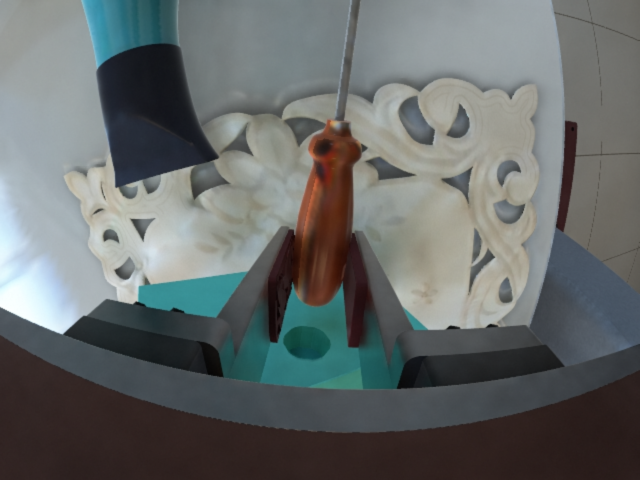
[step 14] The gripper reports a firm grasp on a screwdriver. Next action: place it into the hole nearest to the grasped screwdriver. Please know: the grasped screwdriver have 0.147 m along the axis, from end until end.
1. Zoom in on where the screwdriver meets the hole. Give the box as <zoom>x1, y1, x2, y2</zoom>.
<zoom>190, 110, 490, 410</zoom>
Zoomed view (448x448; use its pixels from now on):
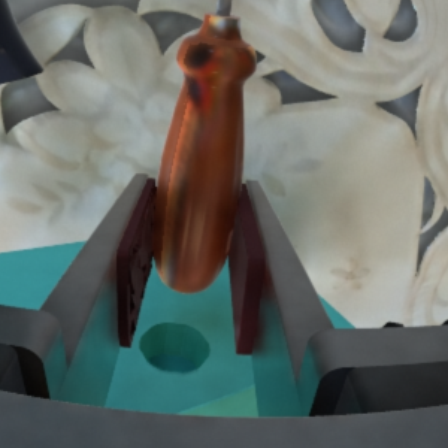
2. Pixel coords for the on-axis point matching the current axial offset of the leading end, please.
[185, 281]
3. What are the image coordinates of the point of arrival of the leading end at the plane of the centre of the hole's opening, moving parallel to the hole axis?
[175, 346]
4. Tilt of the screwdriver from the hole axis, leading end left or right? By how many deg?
right, 1°
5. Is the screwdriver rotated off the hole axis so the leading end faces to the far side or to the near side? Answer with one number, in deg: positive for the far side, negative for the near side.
4
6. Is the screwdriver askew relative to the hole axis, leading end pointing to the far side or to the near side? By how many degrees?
far side, 4°
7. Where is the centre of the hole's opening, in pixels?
[174, 346]
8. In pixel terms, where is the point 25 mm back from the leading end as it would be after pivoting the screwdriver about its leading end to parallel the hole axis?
[198, 201]
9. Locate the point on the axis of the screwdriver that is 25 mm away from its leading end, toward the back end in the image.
[196, 204]
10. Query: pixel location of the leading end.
[185, 281]
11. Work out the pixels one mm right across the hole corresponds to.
3.2
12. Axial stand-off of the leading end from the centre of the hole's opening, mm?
26 mm
